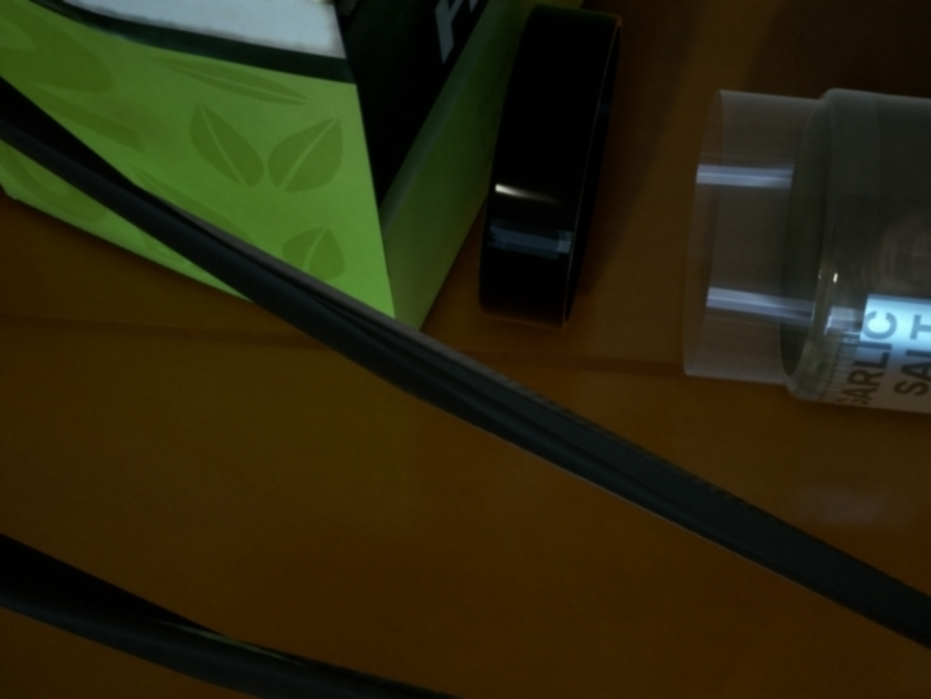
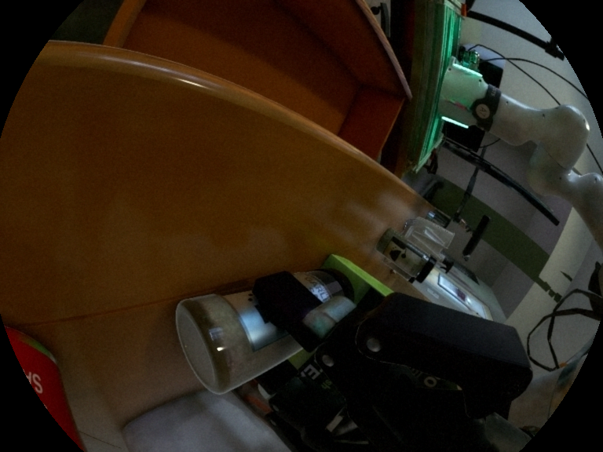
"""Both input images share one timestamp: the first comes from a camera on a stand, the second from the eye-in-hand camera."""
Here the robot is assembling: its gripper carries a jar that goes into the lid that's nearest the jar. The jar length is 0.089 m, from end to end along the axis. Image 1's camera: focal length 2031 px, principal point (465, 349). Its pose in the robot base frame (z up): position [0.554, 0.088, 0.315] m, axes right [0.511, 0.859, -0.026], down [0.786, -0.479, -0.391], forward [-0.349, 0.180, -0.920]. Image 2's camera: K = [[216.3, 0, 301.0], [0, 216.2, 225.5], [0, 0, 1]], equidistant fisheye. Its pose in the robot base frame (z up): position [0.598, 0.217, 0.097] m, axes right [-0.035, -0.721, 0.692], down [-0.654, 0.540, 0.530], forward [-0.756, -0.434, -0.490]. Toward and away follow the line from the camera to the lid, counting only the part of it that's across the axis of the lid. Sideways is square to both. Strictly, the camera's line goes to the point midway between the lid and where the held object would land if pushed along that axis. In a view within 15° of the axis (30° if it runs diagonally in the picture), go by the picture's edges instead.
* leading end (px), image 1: (701, 233)
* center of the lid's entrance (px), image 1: (592, 174)
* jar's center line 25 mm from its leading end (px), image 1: (882, 251)
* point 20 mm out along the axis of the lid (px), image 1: (732, 199)
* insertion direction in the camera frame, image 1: [-0.98, -0.18, 0.09]
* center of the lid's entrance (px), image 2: (321, 298)
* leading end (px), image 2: (319, 298)
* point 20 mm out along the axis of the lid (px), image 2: (307, 304)
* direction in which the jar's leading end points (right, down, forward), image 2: [0.63, -0.02, 0.77]
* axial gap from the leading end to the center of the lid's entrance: 16.6 mm
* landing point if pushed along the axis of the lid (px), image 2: (330, 293)
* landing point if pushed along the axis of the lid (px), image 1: (583, 212)

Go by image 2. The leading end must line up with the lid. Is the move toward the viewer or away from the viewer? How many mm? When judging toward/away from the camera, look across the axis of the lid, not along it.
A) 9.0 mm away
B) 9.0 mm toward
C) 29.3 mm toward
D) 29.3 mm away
A

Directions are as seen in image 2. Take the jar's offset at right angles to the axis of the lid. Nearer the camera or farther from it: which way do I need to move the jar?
Farther from it.

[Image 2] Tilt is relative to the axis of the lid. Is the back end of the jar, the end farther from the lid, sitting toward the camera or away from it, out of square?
Away from it

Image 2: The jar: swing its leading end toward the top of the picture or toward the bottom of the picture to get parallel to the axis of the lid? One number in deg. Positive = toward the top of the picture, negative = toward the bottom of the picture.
-1

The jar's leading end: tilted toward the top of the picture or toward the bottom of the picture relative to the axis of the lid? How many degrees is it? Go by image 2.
up, 1°

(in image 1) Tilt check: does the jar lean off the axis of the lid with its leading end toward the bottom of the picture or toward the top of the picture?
down

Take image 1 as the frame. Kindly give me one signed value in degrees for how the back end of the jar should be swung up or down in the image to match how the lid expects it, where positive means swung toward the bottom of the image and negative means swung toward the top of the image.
+4°
